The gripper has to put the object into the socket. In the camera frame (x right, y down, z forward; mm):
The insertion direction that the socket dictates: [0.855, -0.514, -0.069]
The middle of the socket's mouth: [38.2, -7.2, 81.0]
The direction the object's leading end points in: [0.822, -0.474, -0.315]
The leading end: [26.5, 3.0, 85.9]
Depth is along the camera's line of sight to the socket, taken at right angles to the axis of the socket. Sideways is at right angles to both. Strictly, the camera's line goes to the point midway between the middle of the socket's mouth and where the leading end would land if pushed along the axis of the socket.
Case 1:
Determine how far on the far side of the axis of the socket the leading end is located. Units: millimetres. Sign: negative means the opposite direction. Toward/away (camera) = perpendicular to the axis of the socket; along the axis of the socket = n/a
4
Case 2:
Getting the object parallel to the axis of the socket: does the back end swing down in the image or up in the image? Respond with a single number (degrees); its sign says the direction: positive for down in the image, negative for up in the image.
3.5
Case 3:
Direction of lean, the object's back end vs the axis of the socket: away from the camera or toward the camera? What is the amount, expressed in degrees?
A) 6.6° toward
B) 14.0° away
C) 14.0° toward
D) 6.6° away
B
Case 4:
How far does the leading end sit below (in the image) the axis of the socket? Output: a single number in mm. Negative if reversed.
2
